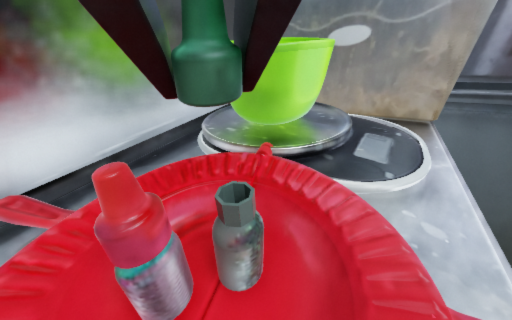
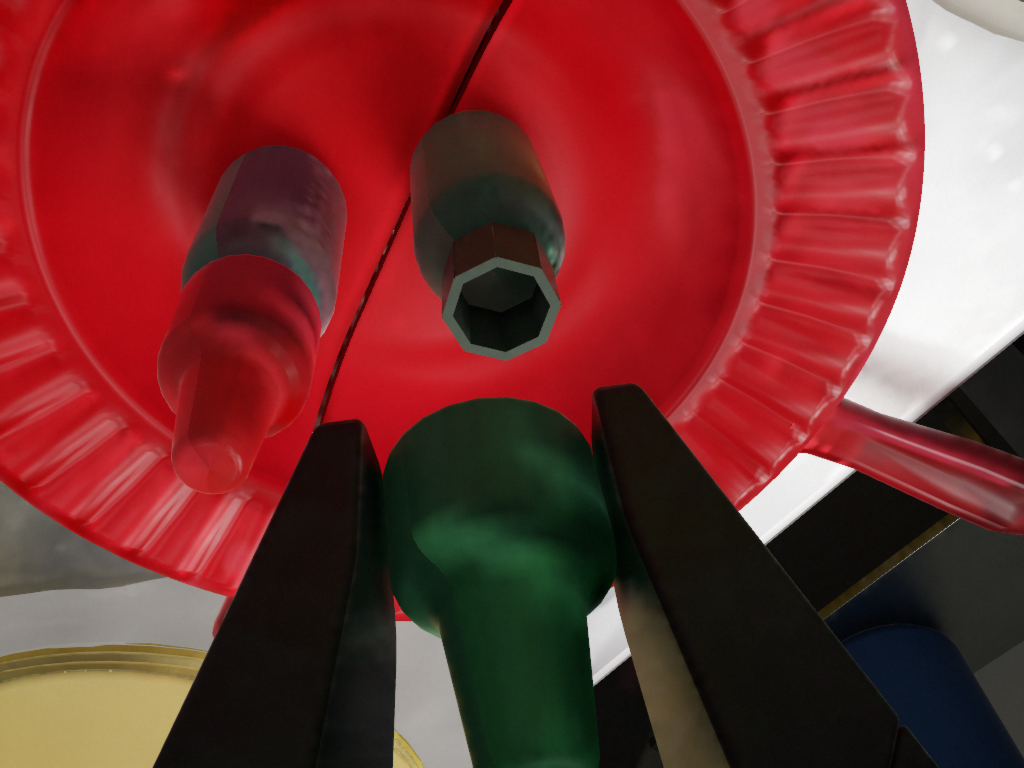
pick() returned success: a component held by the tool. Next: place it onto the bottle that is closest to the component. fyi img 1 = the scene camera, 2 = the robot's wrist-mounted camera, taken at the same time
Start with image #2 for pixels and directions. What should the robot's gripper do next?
Swing the component's back end 6° toward the camera, pivoting on its leading end. Shift the component 3 mm right and 4 mm away from the camera. Then push it straight on.

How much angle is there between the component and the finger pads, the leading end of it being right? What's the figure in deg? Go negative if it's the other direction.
0
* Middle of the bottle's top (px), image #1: [234, 192]
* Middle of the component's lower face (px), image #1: [211, 96]
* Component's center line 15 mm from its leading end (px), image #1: [203, 43]
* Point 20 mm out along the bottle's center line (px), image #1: [228, 147]
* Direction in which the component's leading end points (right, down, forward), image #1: [0.01, 0.81, 0.58]
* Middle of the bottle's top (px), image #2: [501, 310]
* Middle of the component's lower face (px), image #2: [488, 468]
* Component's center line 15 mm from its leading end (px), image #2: [500, 598]
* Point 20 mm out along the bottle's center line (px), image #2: [511, 396]
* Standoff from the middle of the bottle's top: 37 mm
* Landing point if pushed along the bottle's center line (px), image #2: [474, 288]
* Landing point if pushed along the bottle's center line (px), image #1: [225, 188]

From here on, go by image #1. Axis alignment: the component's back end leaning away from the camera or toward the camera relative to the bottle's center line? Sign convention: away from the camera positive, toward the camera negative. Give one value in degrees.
-6

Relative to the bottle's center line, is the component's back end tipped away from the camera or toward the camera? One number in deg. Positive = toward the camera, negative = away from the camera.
6

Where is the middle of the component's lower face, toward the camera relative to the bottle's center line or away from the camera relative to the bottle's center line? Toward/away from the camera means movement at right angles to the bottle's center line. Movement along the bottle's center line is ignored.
Away

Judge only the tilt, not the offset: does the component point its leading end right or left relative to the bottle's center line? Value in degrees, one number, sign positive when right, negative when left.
-1

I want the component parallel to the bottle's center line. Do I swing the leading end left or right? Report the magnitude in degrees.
1° right
